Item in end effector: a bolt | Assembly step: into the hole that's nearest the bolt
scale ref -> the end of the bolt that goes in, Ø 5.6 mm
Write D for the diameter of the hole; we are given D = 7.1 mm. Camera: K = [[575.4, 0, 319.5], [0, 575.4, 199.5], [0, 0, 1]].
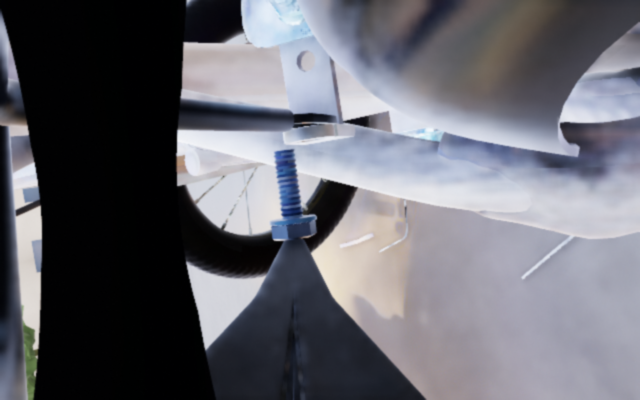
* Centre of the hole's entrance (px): [310, 140]
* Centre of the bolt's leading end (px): [283, 150]
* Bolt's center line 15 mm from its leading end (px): [291, 210]
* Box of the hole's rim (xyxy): [294, 138, 325, 142]
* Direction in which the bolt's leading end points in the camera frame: [-0.13, -0.99, -0.04]
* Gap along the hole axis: 0.10 cm
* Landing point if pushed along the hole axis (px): [283, 146]
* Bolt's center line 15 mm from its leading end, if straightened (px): [292, 210]
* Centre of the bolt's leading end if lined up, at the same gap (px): [310, 144]
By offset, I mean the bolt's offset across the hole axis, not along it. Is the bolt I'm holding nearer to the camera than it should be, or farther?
It's farther than it should be.
